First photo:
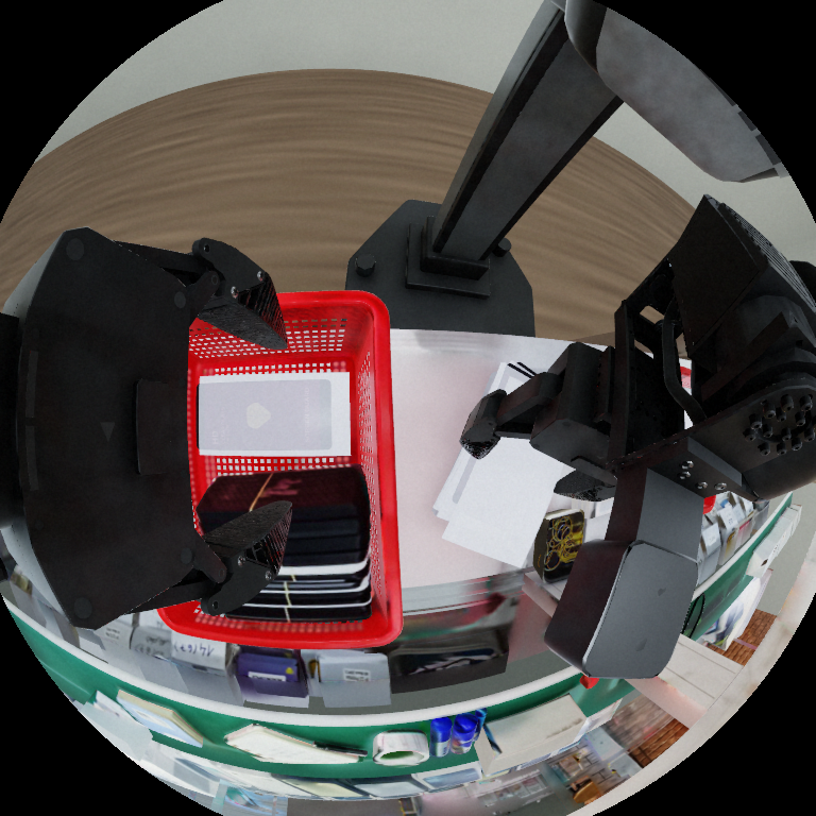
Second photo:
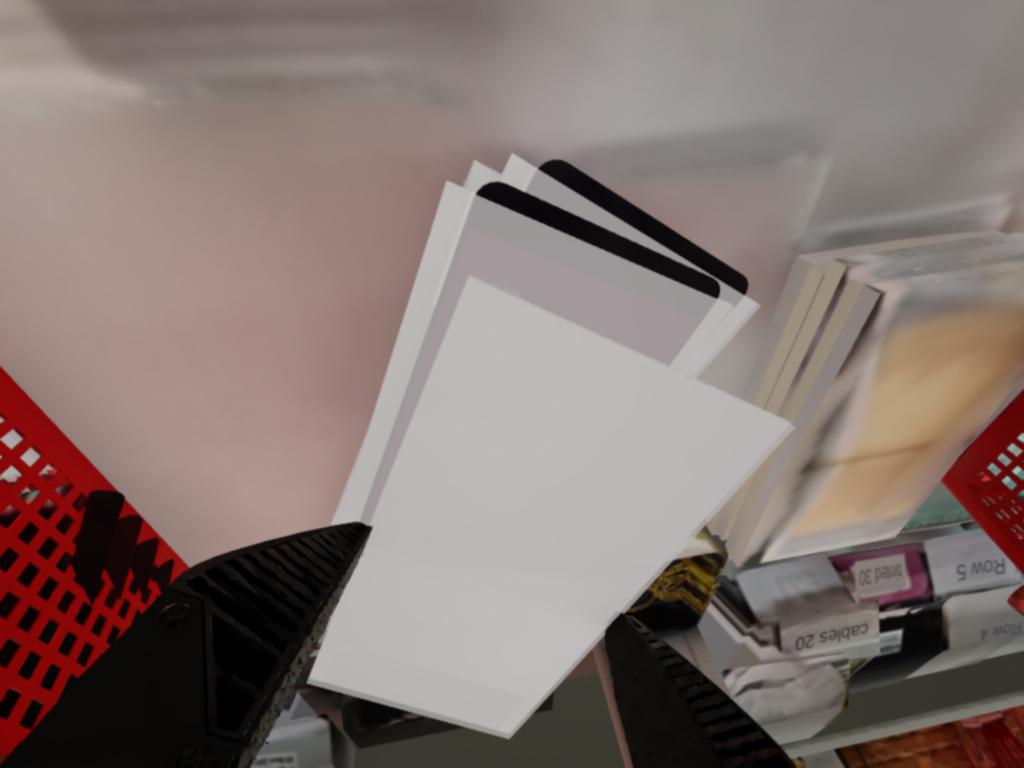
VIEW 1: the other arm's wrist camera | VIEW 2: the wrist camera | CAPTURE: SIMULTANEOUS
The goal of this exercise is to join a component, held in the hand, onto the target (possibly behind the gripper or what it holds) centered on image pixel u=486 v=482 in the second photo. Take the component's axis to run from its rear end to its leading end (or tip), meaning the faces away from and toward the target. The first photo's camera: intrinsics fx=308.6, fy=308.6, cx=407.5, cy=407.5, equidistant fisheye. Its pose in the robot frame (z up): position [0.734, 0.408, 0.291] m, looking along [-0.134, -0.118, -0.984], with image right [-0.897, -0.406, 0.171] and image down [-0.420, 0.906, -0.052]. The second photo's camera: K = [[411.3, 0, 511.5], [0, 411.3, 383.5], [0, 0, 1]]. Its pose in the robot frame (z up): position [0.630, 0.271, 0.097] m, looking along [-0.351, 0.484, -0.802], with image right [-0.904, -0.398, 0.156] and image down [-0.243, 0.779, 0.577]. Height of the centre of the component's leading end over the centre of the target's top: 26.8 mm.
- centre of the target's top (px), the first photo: (506, 454)
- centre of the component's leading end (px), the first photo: (518, 472)
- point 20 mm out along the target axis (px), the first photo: (515, 455)
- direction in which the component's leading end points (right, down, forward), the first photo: [0.02, 0.21, 0.98]
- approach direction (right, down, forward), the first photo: [-0.17, 0.05, 0.98]
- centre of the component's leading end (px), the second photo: (495, 578)
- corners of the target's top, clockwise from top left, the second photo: (445, 180), (738, 307), (504, 613), (312, 604)
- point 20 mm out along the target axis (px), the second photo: (493, 531)
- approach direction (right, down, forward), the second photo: [-0.16, -0.58, 0.80]
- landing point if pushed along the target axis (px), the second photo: (487, 510)
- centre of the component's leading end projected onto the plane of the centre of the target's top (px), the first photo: (505, 468)
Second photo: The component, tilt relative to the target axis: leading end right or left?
right
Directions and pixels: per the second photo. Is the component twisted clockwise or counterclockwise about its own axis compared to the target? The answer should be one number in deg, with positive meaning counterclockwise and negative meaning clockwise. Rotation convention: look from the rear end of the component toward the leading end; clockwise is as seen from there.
-1
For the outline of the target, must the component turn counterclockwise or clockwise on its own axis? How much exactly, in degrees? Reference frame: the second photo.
counterclockwise, 1 deg
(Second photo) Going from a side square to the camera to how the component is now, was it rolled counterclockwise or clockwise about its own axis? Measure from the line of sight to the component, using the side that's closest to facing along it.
clockwise
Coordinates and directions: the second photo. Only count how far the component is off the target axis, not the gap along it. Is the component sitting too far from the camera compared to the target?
Yes
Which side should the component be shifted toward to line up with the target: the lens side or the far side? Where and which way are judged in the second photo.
the lens side
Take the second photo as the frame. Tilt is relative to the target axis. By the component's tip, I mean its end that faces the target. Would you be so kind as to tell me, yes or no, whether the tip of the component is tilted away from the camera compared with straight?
Yes
